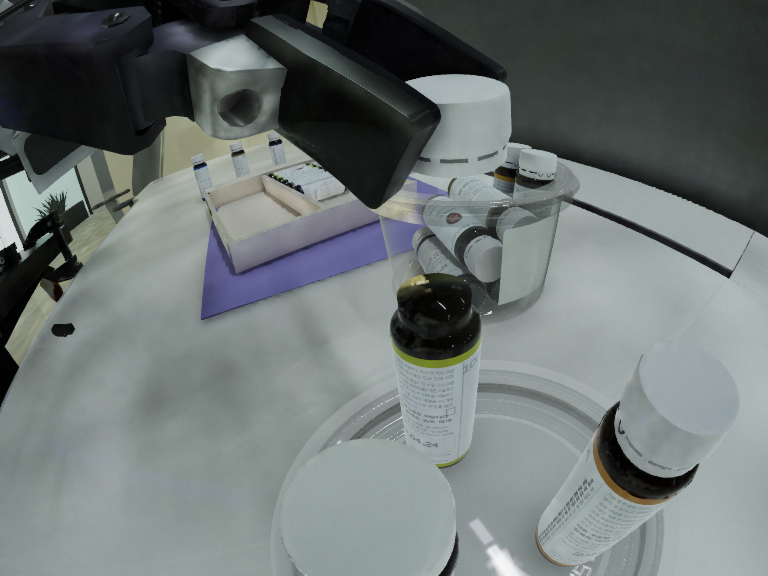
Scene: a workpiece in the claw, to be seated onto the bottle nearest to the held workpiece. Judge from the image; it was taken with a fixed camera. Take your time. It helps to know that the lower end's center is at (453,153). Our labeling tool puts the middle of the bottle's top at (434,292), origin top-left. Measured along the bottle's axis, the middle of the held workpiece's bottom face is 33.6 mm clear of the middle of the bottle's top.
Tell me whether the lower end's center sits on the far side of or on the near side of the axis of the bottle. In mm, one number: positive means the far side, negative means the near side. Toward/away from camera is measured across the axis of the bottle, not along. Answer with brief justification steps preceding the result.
Lower end at (453,153), bottle at (434,292)
Gap along the axis ≈ 33.6 mm
Pushed straight on, it lands at (457,297)
Its miss has a component of 5.3 px to the near side
Scale that way ≈ 2.4 px/mm
Offset = 5.3 / 2.4 = 2.2 mm
So: -2.2
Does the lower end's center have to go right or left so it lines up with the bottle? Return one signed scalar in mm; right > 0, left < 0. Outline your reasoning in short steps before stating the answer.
Lower end at (453,153), bottle at (434,292)
Gap along the axis ≈ 33.6 mm
Pushed straight on, it lands at (457,297)
Its miss has a component of 23.5 px right
Scale that way ≈ 4.18 px/mm
Offset = 23.5 / 4.18 = 5.6 mm
So: -5.6
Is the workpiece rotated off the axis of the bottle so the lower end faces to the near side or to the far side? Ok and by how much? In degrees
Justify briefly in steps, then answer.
If it were straight, the workpiece would be seen about 78° from end-on
It's seen about 65° from end-on
Its rear end leans 78 - 65 = 13° to the near side, so its lower end points to the far side
So: far side, 13°
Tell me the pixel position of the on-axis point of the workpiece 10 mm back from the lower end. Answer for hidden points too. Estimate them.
(449,104)
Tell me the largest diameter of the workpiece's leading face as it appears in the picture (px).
107 px
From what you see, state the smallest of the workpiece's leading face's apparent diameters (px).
45 px
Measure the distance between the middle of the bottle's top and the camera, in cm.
8.4 cm
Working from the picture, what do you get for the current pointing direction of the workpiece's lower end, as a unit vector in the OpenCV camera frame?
[0.15, 0.68, 0.72]
